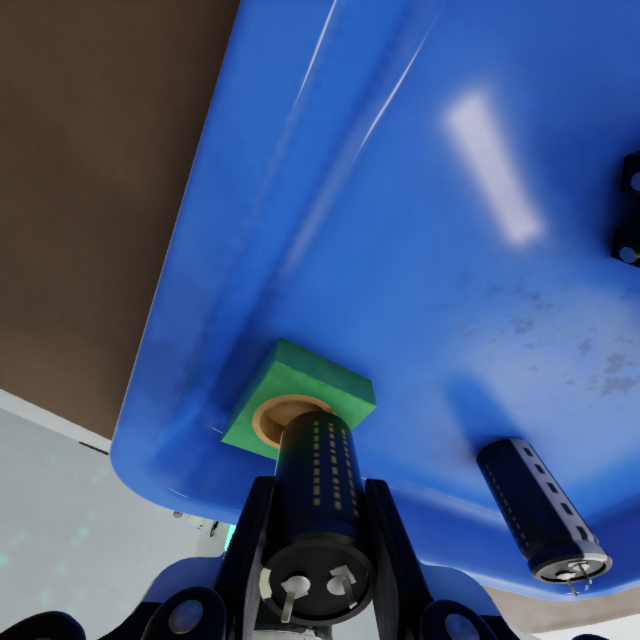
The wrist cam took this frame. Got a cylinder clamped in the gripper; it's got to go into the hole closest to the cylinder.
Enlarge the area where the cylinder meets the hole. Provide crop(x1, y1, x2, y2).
crop(200, 280, 560, 640)
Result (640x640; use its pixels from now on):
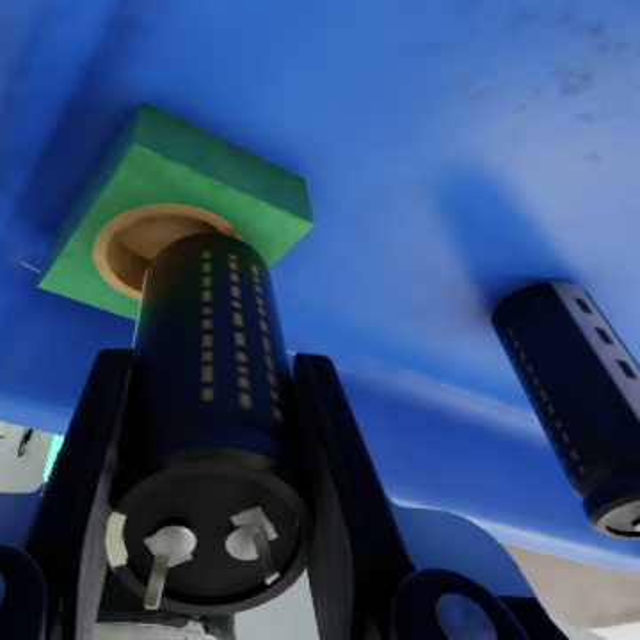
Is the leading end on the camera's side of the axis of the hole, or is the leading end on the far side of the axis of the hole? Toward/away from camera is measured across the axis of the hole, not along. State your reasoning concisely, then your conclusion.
Leading end at (208, 287), hole at (170, 258)
Gap along the axis ≈ 6.7 mm
Pushed straight in, it lands at (208, 263)
Its miss has a component of 3.9 px away from the camera
Scale that way ≈ 2.65 px/mm
Offset = 3.9 / 2.65 = 1.5 mm
Answer: far side
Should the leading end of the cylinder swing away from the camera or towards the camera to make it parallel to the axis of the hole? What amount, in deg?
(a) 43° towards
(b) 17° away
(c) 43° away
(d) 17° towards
d
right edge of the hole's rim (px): (234, 260)
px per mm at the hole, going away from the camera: 2.7
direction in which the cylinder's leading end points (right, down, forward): [-0.02, -0.24, 0.97]
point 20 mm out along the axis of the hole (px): (163, 337)
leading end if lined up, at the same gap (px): (168, 282)
